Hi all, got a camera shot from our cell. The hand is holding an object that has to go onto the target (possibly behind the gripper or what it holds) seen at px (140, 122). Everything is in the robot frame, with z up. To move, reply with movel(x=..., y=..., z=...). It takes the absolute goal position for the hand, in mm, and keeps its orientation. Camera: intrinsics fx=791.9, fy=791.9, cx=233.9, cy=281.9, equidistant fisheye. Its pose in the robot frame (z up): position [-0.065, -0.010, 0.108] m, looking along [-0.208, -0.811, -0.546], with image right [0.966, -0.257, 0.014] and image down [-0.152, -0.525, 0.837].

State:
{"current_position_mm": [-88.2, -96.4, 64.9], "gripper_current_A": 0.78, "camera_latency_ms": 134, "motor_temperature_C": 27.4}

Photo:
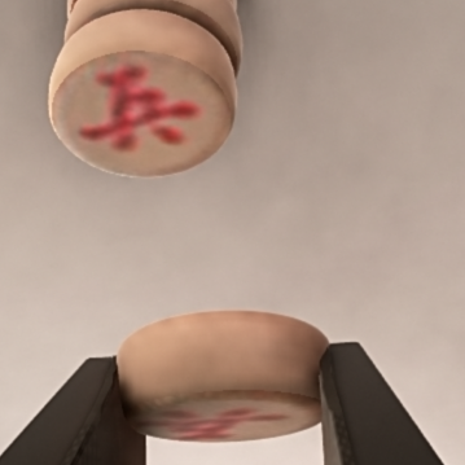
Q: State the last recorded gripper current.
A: 0.78 A
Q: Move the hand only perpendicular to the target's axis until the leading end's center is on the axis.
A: movel(x=-97.1, y=-86.2, z=64.9)
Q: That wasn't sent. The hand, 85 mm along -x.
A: movel(x=-173.2, y=-96.4, z=64.9)
